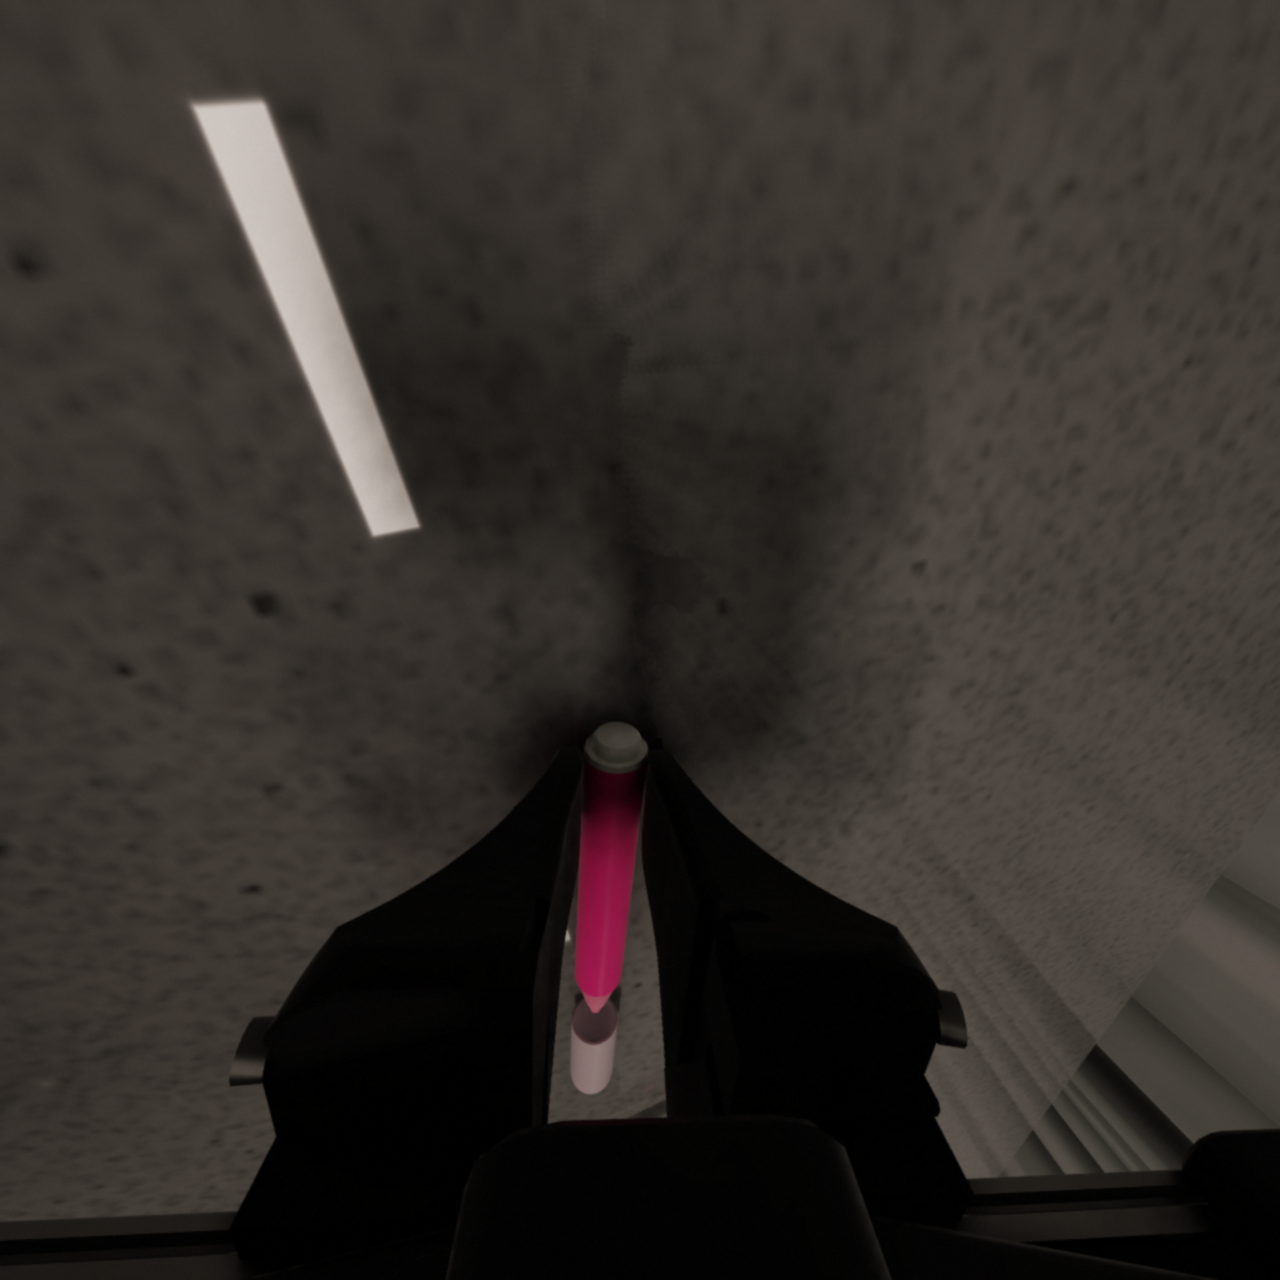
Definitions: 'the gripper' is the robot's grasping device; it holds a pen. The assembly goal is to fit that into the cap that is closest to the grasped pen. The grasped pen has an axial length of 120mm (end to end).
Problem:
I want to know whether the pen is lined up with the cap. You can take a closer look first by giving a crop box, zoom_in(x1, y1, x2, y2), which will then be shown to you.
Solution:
zoom_in(530, 960, 660, 1090)
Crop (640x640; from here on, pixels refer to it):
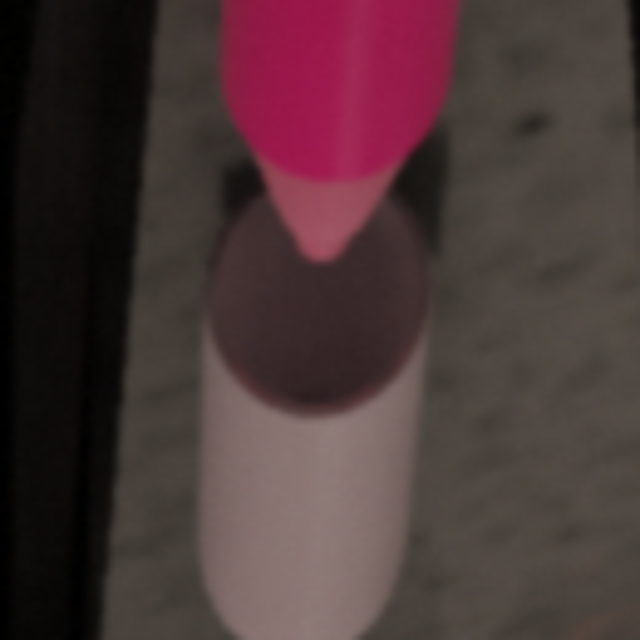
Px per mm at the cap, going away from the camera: 16.4
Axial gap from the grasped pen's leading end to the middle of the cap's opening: 1.3 mm
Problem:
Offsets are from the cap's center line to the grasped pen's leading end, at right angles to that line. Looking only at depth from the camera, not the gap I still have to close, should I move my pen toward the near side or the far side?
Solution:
Toward the near side.
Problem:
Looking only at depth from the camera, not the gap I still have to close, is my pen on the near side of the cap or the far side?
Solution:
It's on the far side.
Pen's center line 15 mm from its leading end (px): (331, 120)
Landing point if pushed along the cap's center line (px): (321, 250)
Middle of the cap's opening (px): (319, 282)
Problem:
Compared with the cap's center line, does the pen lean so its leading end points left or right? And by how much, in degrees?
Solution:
0°
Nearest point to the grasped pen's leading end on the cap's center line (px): (319, 272)
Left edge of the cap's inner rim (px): (217, 279)
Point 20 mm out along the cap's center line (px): (329, 121)
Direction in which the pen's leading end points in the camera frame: [-0.09, 0.89, 0.44]
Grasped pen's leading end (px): (321, 240)
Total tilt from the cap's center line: 0°
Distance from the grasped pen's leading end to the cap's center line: 2.0 mm
